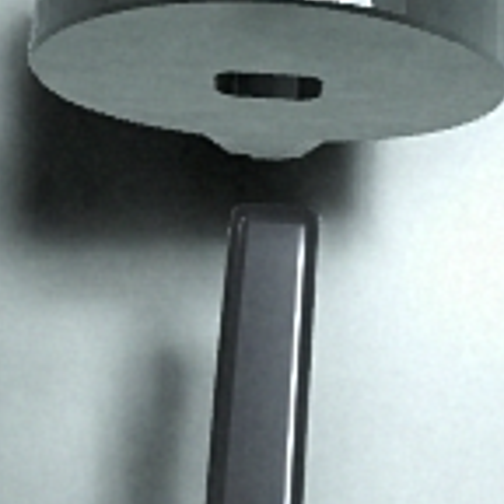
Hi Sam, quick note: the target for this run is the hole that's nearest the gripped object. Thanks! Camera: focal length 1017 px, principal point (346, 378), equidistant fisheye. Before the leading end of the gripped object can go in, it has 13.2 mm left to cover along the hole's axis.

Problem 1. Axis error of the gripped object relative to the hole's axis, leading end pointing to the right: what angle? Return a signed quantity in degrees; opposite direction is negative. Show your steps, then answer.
Leading end at (276, 205)
20 mm back along its center line: (261, 399)
If it were straight, that would be at (265, 400)
The difference has a component of 3.8 px to the left
At about 9.92 px/mm, that's 3.8 / 9.92 = 0.4 mm
Its tail end leans asin(0.4 / 20) = 1° that way, so its leading end points to the right
Answer: 1

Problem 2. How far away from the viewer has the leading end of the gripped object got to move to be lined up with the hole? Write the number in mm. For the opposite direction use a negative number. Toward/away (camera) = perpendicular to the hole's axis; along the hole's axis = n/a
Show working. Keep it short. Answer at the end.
Leading end at (276, 205), hole at (268, 86)
Gap along the axis ≈ 13.2 mm
Pushed straight in, it lands at (284, 83)
Its miss has a component of 4.4 px toward the viewer
Scale that way ≈ 2.64 px/mm
Offset = 4.4 / 2.64 = 1.7 mm
Answer: 1.7

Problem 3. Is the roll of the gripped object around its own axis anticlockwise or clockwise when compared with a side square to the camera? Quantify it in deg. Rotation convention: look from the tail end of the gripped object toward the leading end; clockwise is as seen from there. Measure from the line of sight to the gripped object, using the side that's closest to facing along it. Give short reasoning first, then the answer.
Across its leading end, its midline runs from (232, 202) to (319, 208)
Square to the camera, that would run from (232, 202) to (319, 209)
So it's rolled about 1° anticlockwise
Answer: Anticlockwise, 1°

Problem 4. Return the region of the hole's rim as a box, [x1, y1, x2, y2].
[214, 71, 323, 100]

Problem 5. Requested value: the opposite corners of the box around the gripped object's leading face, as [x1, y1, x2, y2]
[232, 195, 319, 215]

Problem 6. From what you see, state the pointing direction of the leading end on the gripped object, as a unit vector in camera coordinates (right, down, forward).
[0.06, -0.99, 0.11]

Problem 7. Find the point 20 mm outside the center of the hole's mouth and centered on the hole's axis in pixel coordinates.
(256, 272)
